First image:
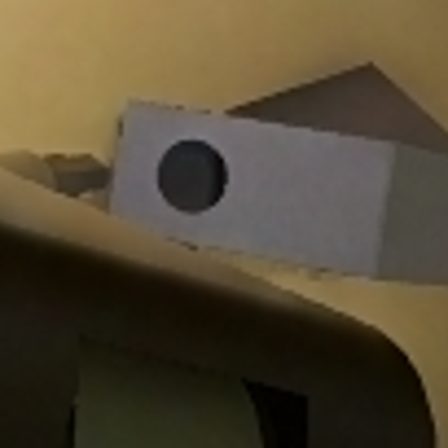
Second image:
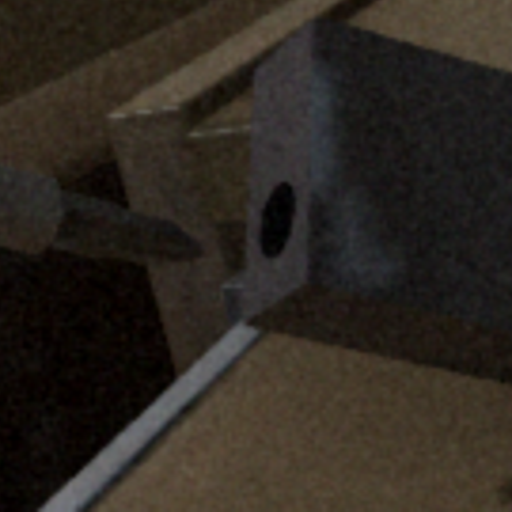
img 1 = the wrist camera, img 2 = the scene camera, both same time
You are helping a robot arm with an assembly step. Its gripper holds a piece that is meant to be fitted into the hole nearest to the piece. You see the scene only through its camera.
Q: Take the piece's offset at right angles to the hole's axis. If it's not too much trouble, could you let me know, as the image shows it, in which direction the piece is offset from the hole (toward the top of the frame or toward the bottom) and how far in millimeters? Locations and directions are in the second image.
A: Toward the bottom of the frame, 6.2 mm
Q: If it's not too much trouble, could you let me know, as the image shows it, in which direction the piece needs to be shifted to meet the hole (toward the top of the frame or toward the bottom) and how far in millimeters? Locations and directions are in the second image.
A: Toward the top of the frame, 6.2 mm
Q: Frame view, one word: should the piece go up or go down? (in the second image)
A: up
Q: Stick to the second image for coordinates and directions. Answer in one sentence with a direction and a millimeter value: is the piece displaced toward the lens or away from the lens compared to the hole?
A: It is displaced 4.4 mm toward the lens.
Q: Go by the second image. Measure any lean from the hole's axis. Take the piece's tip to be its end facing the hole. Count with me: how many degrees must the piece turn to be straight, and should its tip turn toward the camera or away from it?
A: 9 degrees, toward the camera.
